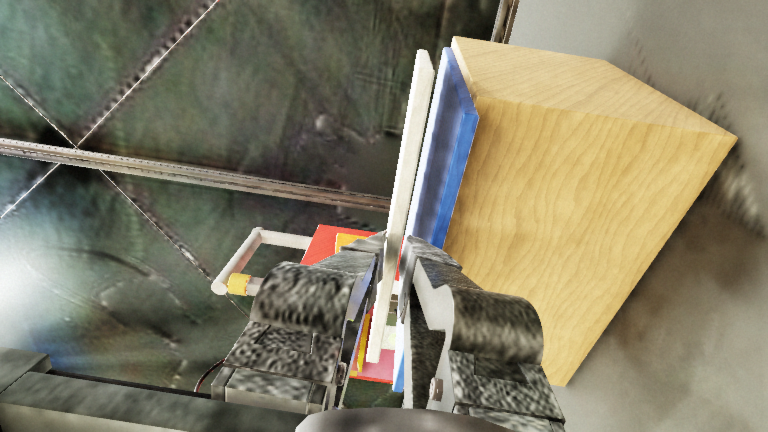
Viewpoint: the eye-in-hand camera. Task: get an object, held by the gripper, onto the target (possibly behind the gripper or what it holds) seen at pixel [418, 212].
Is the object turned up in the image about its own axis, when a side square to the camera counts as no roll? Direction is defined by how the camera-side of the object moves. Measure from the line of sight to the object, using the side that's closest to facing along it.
No
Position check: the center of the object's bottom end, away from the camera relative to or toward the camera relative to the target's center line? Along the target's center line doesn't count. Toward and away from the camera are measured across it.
Toward
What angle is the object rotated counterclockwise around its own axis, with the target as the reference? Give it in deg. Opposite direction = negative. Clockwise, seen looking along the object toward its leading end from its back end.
+6.5
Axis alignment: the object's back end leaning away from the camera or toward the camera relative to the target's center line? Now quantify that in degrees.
0.9° away
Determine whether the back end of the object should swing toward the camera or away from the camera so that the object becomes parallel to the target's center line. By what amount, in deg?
0.9° toward
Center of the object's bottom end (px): (405, 196)
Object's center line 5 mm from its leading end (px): (395, 195)
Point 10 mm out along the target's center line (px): (402, 210)
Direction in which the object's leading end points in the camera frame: [0.99, 0.17, -0.01]
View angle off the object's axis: 87.7°
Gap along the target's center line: 11.5 mm
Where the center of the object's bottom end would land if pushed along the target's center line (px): (427, 200)
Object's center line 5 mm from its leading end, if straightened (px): (395, 195)
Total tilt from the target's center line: 1.1°
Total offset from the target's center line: 34.5 mm
